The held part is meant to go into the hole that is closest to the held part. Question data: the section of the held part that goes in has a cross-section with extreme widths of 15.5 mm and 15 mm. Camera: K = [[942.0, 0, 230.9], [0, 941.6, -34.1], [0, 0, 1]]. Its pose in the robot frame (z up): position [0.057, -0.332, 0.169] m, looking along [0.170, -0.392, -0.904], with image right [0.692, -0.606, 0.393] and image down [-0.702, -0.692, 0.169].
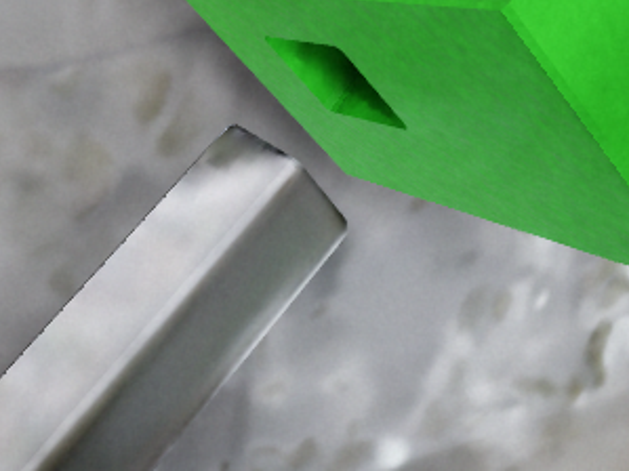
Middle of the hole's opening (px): (333, 81)
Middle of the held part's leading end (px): (291, 172)
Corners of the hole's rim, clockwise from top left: (260, 35), (338, 46), (410, 131), (328, 111)
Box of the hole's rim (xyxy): [260, 35, 410, 131]
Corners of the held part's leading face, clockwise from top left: (230, 117), (299, 159), (356, 229), (285, 183)
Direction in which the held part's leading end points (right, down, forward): [0.67, -0.69, 0.27]
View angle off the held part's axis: 81°
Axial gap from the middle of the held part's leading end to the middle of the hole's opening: 1.37 cm
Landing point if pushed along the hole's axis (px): (350, 90)

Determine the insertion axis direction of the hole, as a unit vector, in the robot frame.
[0.98, 0.00, -0.21]

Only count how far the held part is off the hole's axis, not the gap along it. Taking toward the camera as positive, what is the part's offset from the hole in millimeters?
1.4 mm

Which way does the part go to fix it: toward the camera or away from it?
Away from the camera, 1.4 mm.

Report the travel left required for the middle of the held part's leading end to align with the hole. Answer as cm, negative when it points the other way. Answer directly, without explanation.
0.25

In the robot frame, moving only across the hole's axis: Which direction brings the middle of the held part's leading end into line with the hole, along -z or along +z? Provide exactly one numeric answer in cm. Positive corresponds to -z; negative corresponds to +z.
0.25

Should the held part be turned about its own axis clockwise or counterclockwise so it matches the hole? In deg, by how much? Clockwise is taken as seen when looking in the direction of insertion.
Counterclockwise, 8°

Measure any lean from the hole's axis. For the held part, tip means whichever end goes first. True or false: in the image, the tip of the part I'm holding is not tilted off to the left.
True

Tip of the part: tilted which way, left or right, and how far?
5° to the right

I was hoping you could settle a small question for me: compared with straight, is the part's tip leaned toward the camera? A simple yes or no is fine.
Yes

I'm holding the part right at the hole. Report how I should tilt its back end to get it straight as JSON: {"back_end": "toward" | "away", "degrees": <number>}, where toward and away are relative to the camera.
{"back_end": "toward", "degrees": 4}

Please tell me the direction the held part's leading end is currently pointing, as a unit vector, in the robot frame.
[0.99, -0.03, -0.10]
